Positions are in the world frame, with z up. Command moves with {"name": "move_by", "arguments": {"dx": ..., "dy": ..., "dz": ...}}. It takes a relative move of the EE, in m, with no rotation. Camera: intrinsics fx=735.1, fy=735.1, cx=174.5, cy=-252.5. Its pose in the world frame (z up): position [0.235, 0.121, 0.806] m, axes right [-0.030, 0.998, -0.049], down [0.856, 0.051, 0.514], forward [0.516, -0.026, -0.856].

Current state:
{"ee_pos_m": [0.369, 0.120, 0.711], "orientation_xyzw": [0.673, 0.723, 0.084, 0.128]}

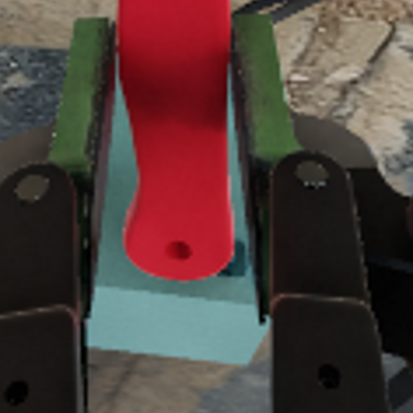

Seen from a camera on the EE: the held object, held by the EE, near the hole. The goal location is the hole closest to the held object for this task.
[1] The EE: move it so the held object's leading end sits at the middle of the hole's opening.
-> {"name": "move_by", "arguments": {"dx": 0.014, "dy": 0.004, "dz": -0.010}}

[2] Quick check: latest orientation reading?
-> [0.673, 0.723, 0.084, 0.128]
